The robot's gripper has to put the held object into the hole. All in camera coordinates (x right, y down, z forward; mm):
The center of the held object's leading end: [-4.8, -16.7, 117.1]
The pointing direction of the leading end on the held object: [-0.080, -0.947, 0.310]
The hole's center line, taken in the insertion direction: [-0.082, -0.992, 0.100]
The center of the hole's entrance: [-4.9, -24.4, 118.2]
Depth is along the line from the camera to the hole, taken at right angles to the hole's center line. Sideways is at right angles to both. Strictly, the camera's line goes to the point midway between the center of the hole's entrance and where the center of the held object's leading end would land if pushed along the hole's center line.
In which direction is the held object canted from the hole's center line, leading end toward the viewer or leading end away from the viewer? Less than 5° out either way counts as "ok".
Away
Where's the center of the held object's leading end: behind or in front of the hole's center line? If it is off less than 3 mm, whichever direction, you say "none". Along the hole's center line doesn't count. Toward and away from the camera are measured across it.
none
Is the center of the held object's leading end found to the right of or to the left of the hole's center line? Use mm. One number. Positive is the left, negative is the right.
0.5
